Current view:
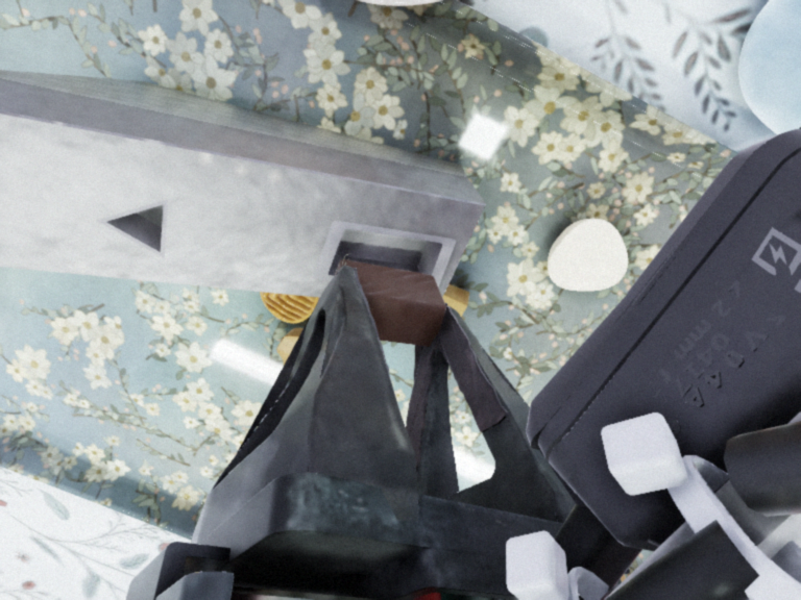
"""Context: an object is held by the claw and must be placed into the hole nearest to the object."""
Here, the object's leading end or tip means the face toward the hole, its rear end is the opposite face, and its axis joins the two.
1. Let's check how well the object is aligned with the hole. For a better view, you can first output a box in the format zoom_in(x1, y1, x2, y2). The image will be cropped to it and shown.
zoom_in(220, 190, 470, 440)
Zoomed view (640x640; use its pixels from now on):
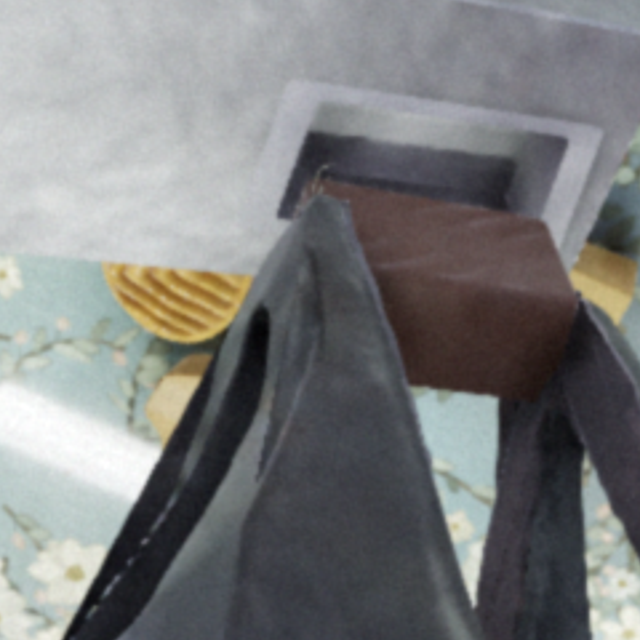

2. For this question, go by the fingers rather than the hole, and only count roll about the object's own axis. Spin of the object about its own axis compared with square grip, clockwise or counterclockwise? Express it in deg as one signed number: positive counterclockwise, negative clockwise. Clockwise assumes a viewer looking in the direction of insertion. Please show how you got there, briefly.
Across its leading end, its midline runs from [286, 219] to [531, 260]
Square in the fingers, that would run from [297, 192] to [518, 284]
So it's rolled about 14° counterclockwise
Final answer: 14

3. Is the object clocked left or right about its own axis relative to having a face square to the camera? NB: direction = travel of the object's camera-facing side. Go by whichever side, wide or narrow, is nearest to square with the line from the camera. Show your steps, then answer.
Across its leading end, its midline runs from [286, 219] to [531, 260]
Square to the camera, that would run from [287, 273] to [536, 207]
So it's rolled about 29° right
Final answer: right

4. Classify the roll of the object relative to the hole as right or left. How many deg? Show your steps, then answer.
Across its leading end, its midline runs from [286, 219] to [531, 260]
Matched to the hole, that would run from [286, 219] to [531, 260]
So it's rolled about 0°
Final answer: 0°

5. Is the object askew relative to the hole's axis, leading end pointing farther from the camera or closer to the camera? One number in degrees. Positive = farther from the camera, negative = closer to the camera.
7
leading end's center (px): [412, 240]
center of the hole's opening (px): [428, 178]
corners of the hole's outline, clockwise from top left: [311, 97], [578, 138], [529, 247], [276, 218]
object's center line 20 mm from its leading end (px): [436, 332]
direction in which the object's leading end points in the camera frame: [-0.17, -0.57, 0.80]
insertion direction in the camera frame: [-0.24, -0.64, 0.73]
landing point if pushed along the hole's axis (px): [395, 191]
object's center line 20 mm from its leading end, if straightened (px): [448, 343]
